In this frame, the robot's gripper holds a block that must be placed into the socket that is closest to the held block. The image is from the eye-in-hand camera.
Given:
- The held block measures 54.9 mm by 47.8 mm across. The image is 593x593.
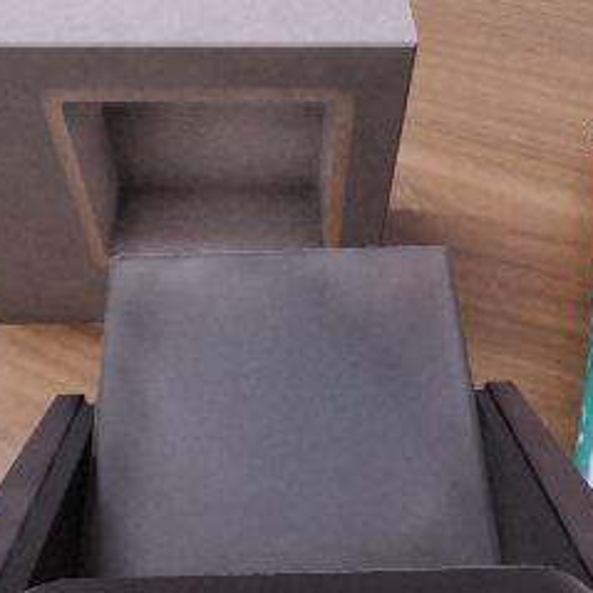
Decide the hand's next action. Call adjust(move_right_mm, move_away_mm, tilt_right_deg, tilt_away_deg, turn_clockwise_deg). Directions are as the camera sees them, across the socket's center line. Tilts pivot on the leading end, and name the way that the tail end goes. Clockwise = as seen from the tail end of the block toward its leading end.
adjust(-16.2, 6.3, -2, -10, 1)
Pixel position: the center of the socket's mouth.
(208, 188)
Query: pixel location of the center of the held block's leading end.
(281, 311)
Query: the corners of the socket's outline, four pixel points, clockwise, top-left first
(59, 101), (337, 101), (324, 256), (105, 257)
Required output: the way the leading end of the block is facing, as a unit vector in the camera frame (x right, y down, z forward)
[-0.03, -0.87, 0.49]
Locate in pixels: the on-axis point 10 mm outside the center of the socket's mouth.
(205, 220)
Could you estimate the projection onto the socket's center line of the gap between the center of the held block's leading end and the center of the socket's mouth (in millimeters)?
38.7 mm
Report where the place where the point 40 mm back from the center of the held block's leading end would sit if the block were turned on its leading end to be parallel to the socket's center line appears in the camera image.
(285, 523)
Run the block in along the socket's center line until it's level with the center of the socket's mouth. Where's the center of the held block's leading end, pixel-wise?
(279, 171)
